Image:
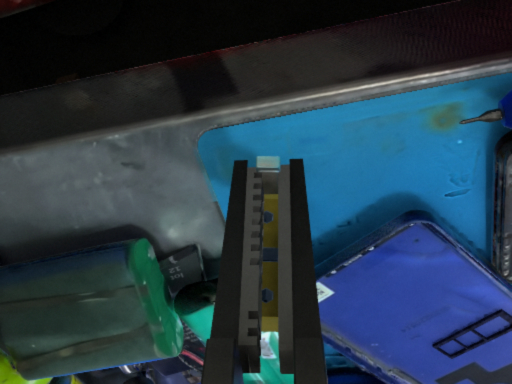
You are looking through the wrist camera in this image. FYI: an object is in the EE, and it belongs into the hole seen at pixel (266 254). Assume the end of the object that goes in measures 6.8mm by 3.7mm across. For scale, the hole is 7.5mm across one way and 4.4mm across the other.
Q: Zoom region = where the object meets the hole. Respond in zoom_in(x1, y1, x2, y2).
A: zoom_in(200, 130, 370, 300)
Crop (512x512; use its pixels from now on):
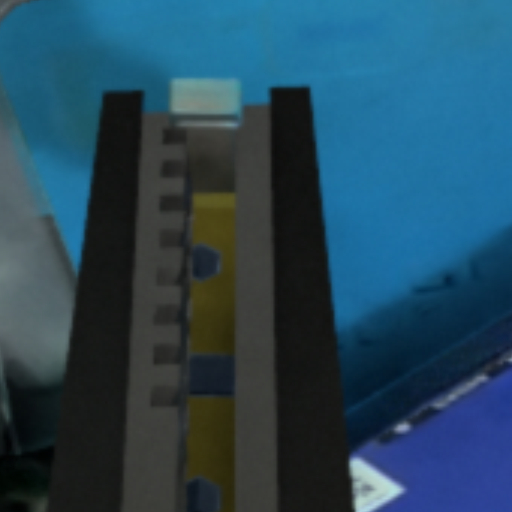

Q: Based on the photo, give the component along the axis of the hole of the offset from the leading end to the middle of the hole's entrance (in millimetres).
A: 21.9

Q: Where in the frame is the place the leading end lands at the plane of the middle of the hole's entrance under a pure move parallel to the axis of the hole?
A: [204, 302]

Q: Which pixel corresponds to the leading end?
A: [210, 180]

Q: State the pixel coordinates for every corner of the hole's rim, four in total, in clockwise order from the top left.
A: [162, 355], [237, 356], [237, 395], [161, 393]

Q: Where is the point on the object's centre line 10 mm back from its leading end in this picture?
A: [212, 114]

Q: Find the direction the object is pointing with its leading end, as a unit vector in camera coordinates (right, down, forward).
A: [0.00, 0.57, 0.82]

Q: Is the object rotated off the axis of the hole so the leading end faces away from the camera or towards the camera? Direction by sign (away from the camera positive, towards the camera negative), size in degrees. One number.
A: 0

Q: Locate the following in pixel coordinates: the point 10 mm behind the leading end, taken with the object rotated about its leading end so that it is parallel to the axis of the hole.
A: [214, 114]

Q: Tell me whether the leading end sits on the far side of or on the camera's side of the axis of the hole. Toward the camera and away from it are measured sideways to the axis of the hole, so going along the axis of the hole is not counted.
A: Far side
